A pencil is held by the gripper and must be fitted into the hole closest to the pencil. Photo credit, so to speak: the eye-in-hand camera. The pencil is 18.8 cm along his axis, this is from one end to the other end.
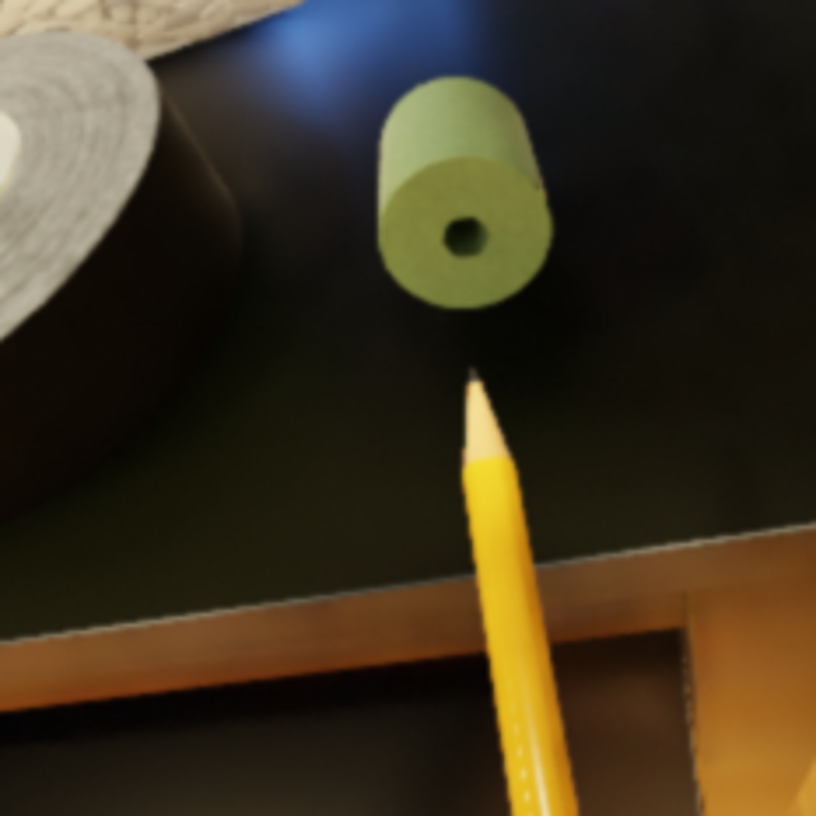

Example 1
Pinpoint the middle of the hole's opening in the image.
(465, 237)
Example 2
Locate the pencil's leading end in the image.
(472, 368)
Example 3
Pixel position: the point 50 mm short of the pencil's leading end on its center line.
(527, 704)
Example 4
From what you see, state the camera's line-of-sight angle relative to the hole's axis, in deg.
31°
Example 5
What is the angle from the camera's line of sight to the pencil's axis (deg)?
60°
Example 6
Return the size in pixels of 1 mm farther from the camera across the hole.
4.4
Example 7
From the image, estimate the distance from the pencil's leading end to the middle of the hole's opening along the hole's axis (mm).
45.6 mm
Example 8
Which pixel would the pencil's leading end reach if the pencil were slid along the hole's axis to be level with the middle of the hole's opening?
(455, 222)
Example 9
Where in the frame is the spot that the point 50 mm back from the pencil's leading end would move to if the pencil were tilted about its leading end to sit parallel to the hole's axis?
(505, 657)
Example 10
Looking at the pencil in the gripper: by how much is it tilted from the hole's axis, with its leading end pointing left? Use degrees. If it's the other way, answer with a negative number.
+2
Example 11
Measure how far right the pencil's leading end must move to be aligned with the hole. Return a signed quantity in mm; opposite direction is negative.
+1.7
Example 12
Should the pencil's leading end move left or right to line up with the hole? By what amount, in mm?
right, 1.7 mm
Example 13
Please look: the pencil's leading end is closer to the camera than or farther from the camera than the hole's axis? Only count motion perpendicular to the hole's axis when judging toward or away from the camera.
closer
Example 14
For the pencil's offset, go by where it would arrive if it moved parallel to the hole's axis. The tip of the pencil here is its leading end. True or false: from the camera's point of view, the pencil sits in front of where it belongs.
True
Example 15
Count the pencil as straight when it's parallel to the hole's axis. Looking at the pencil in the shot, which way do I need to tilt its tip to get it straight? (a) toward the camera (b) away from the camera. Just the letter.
b
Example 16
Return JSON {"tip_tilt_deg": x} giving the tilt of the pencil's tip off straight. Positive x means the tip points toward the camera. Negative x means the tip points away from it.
{"tip_tilt_deg": 20}
